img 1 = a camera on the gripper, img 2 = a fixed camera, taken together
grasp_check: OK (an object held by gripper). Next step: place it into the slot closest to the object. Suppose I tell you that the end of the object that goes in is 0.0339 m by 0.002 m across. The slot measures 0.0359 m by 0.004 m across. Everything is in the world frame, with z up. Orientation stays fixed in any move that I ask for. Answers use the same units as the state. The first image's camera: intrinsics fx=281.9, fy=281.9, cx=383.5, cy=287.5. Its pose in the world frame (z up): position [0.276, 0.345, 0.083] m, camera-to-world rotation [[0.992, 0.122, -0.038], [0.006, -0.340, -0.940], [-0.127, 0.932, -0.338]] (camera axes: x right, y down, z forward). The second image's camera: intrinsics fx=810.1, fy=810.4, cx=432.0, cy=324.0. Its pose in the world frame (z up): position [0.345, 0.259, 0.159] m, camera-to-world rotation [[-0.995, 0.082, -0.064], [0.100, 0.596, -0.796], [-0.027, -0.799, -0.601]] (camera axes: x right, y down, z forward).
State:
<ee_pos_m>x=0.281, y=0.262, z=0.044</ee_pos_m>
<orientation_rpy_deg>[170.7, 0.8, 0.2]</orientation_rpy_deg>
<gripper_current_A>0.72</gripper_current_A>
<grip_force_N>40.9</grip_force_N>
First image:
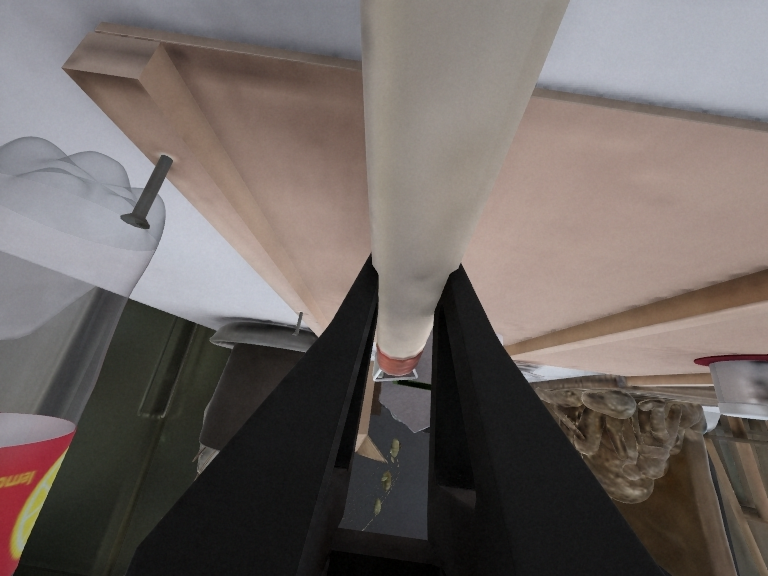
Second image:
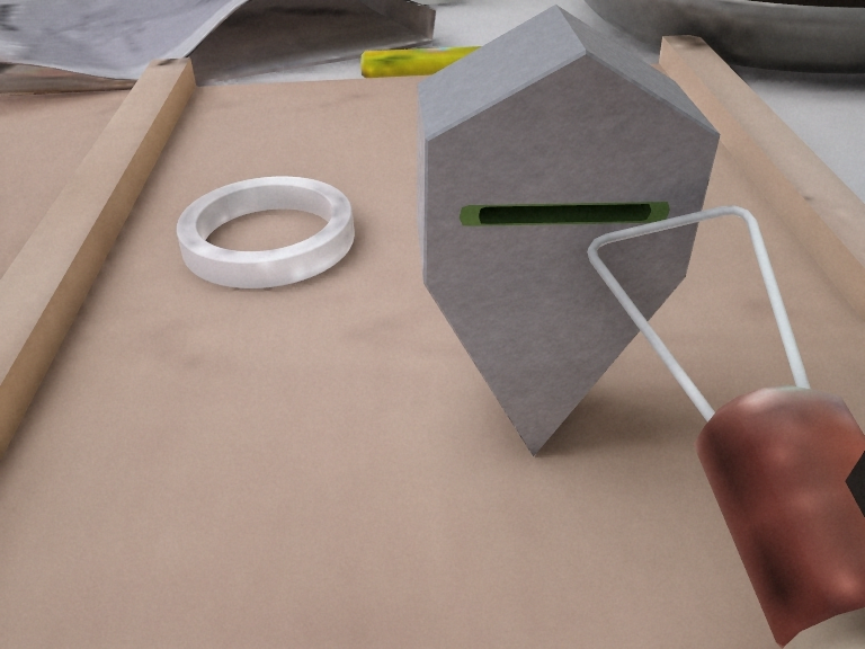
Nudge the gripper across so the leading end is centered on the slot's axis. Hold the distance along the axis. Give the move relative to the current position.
x=0.020, y=-0.001, z=0.002
